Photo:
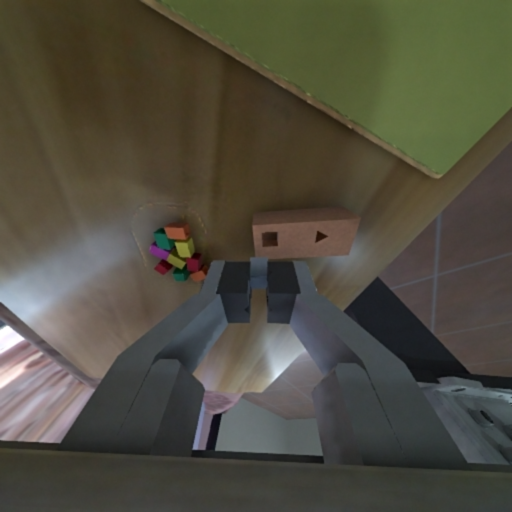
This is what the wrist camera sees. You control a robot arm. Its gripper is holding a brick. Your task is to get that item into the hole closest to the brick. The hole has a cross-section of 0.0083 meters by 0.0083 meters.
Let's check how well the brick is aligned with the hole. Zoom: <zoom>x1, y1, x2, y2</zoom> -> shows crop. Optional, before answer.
<zoom>220, 210, 320, 310</zoom>
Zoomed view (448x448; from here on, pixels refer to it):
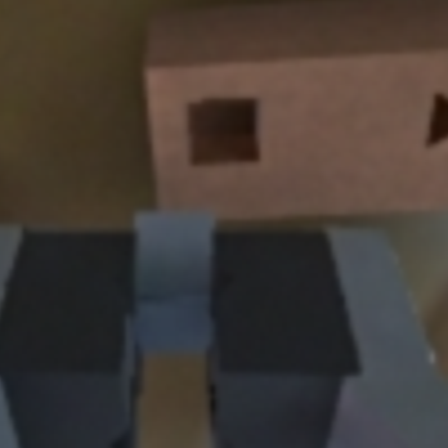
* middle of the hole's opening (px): (223, 132)
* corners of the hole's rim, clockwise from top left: (185, 101), (260, 97), (259, 161), (189, 165)
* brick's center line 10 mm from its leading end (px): (174, 316)
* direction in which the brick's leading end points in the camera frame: [0.03, -0.63, 0.77]
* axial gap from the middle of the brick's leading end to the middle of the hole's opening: 14.8 mm
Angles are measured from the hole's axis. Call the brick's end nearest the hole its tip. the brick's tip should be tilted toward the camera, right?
no
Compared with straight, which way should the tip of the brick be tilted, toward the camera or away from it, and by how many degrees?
Away from the camera, 5°
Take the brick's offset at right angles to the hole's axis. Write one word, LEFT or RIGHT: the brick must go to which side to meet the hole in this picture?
RIGHT
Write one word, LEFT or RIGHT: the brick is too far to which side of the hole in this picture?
LEFT
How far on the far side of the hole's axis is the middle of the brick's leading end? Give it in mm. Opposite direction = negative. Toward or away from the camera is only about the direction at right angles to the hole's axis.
4.1
